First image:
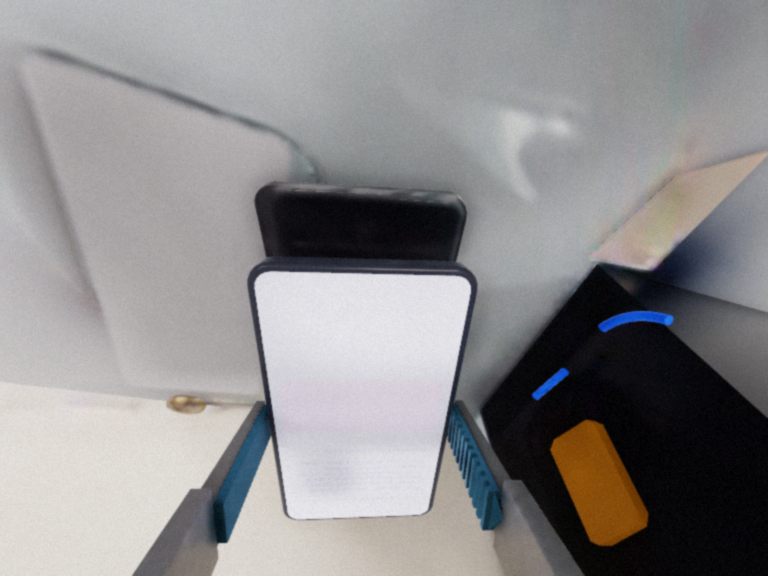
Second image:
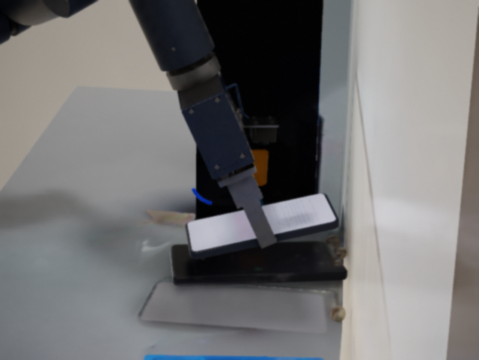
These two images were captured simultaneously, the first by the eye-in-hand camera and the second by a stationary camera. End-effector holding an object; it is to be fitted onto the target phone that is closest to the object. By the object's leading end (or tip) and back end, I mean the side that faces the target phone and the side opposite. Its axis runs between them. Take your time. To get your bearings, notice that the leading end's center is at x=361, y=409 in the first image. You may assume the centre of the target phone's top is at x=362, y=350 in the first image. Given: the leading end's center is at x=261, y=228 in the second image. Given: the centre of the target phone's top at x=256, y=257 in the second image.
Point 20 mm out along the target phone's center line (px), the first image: x=361, y=381
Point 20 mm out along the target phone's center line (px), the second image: x=256, y=240
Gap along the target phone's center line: 33 mm
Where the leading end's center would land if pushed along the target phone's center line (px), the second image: x=260, y=257
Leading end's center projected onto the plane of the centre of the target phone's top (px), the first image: x=362, y=355

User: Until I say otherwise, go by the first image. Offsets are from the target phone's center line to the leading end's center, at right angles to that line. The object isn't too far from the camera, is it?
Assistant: Yes, it is.

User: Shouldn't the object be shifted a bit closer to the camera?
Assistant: Yes

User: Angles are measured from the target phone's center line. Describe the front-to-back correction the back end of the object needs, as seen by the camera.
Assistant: Leaning away from the camera

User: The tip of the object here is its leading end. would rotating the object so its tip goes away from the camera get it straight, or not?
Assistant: no

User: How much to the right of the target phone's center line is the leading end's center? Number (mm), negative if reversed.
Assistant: 0

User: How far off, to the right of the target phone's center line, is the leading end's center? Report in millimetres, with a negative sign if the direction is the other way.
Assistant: 0
